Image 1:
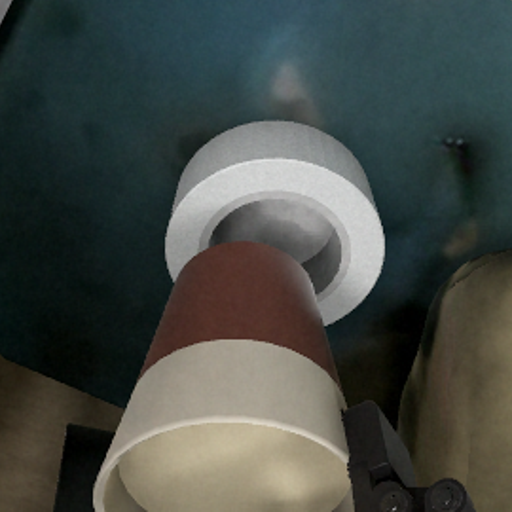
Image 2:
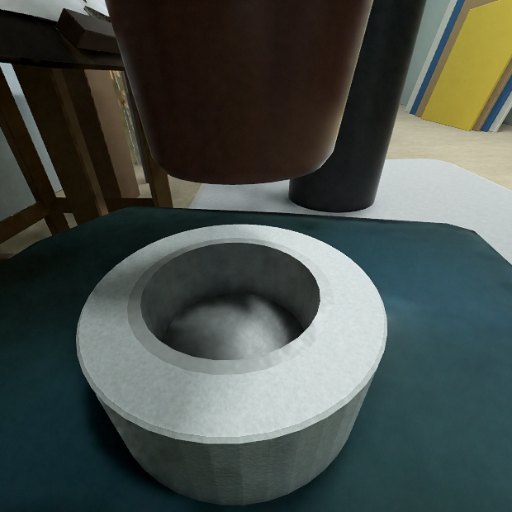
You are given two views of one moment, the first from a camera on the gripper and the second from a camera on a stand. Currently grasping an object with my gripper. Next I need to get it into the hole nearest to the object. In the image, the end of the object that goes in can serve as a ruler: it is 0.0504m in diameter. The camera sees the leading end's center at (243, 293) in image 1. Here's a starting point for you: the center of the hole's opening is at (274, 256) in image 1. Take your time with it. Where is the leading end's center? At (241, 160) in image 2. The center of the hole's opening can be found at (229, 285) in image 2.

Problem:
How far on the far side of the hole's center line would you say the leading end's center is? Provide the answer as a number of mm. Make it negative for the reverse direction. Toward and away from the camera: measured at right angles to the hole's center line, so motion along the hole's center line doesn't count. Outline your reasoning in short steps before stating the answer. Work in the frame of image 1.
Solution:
Image 1: leading end at (243, 293), hole at (274, 256)
Image 2: leading end at (241, 160), hole at (229, 285)
Let g be the gap along the axis, d the offset away from image 1's camera, and s the offset to the right in image 1
s ≈ -10.7 mm
In image 1 it looks 12.0 mm out along the axis: 0.6 g + 0.8 d + 0.03 s = 12.0
In image 2 it looks 33.4 mm out along the axis: 0.78 g - 0.19 d - 0.6 s = 33.4
Solving: g = 32.4 mm, d = -8.9 mm
=> -8.9

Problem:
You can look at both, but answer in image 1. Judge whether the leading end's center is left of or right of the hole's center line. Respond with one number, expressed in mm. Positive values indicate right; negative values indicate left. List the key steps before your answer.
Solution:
Leading end at (243, 293), hole at (274, 256)
Gap along the axis ≈ 32.5 mm
Pushed straight in, it lands at (246, 236)
Its miss has a component of 28.2 px left
Scale that way ≈ 2.63 px/mm
Offset = 28.2 / 2.63 = 10.7 mm
=> -10.7

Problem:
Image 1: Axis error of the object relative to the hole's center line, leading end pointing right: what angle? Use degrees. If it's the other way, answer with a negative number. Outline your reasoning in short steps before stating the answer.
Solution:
Leading end at (243, 293)
50 mm back along its center line: (237, 420)
If it were straight, that would be at (238, 422)
The difference has a component of 0.5 px left
At about 3.89 px/mm, that's 0.5 / 3.89 = 0.1 mm
Its back end leans asin(0.1 / 50) = 0° that way
=> 0

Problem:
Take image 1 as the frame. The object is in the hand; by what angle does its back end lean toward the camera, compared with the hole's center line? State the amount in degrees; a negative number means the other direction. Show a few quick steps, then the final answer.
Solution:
Leading end at (243, 293)
50 mm back along its center line: (237, 420)
If it were straight, that would be at (238, 422)
The difference has a component of 1.5 px toward the camera
At about 2.63 px/mm, that's 1.5 / 2.63 = 0.6 mm
Its back end leans asin(0.6 / 50) = 1° that way, so its leading end points away from the camera
=> 1
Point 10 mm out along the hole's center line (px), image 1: (274, 272)
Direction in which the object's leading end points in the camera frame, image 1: [0.03, -0.47, 0.88]
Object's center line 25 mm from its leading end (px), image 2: (239, 40)
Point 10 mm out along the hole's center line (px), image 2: (227, 257)
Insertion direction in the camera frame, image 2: [0.05, 0.82, 0.56]
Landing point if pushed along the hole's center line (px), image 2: (244, 260)
